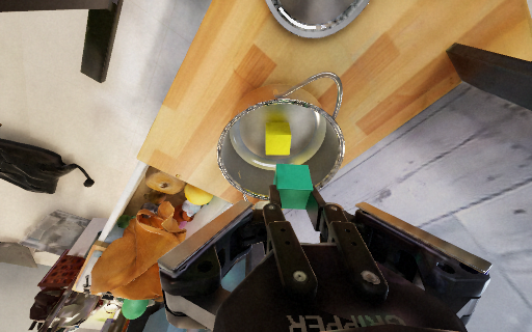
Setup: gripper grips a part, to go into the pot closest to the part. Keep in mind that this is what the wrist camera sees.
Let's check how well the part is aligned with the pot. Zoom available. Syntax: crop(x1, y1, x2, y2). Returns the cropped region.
crop(150, 0, 420, 270)
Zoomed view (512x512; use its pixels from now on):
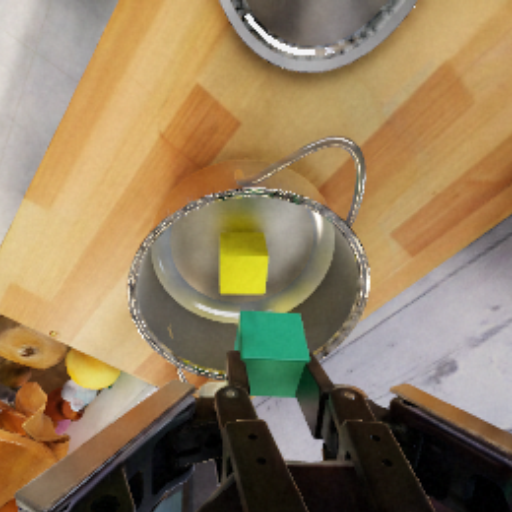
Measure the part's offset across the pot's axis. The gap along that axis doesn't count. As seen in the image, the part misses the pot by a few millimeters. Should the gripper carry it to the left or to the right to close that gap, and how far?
To the left, 7.7 mm
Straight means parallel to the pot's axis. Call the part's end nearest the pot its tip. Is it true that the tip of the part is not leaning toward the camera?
No
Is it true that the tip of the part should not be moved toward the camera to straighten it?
Yes
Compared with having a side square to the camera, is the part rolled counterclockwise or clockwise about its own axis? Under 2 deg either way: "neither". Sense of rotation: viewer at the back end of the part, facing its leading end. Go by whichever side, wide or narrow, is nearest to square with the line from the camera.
clockwise
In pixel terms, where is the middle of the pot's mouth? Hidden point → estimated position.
[247, 304]
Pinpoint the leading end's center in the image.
[265, 331]
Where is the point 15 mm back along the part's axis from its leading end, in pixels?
[268, 354]
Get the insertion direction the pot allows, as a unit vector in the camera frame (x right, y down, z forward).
[-0.01, -0.65, 0.76]
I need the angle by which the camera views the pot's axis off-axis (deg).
39
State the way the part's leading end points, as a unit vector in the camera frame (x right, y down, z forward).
[0.00, -0.71, 0.71]
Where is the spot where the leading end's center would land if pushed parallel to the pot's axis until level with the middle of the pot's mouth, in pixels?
[261, 304]
